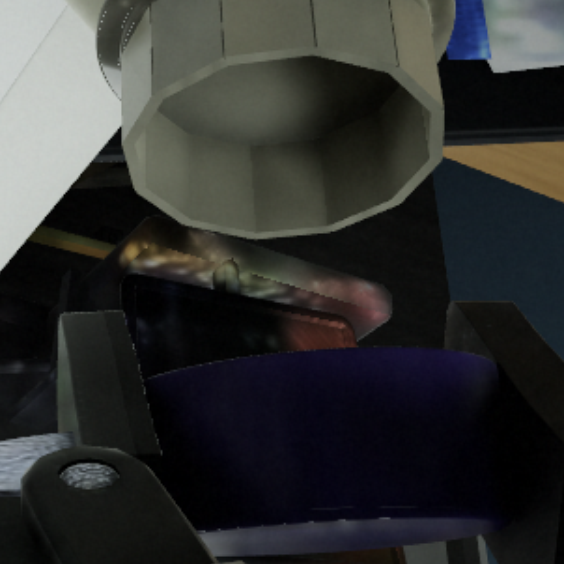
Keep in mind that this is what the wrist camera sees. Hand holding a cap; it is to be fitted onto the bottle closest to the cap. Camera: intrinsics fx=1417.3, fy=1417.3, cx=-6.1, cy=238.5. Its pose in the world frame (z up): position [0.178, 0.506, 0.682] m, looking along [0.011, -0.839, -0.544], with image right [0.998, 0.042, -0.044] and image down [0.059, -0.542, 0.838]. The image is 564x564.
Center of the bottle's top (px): [282, 152]
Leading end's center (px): [302, 383]
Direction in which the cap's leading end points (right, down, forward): [-0.03, -0.96, 0.29]
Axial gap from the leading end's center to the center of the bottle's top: 21 mm
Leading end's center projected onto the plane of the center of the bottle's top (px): [289, 222]
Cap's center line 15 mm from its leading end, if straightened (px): [313, 511]
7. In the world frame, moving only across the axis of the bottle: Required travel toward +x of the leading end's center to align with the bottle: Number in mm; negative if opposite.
-4
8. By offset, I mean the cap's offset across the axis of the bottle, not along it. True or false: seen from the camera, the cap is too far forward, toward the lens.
False
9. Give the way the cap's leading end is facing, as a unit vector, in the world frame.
[-0.08, 0.27, -0.96]
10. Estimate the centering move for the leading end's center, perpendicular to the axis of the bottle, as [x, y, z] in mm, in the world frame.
[-3.7, 13.8, 0.0]
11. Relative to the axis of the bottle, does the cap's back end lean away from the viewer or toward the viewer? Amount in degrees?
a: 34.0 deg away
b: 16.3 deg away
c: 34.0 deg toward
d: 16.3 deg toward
b
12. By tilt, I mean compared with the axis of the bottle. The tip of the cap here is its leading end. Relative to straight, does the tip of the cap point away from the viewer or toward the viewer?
toward
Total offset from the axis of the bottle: 14 mm
